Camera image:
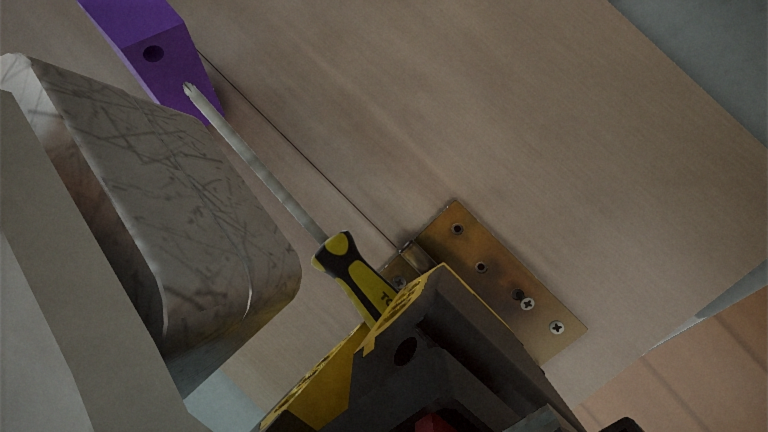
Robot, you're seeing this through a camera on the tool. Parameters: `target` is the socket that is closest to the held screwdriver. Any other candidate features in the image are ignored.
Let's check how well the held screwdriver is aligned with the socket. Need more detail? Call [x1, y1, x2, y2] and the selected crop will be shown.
[120, 30, 230, 140]
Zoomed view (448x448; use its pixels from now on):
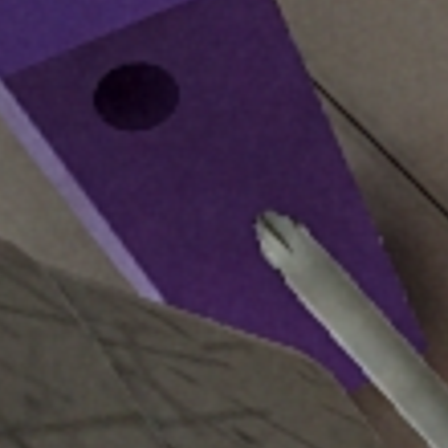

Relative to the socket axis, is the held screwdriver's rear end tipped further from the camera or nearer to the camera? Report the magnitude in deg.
further, 1°

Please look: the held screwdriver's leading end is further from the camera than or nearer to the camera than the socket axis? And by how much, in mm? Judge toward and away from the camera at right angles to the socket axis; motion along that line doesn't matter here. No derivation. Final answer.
further, 2.1 mm

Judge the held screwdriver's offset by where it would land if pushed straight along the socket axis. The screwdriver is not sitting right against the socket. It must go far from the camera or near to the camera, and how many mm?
Near to the camera, by 2.1 mm.
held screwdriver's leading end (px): [261, 216]
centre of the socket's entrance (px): [137, 97]
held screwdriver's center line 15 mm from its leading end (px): [355, 322]
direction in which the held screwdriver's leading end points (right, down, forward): [-0.67, -0.75, 0.03]
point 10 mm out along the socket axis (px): [198, 168]
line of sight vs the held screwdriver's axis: 52°
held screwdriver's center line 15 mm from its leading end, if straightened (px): [353, 321]
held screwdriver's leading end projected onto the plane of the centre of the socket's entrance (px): [162, 103]
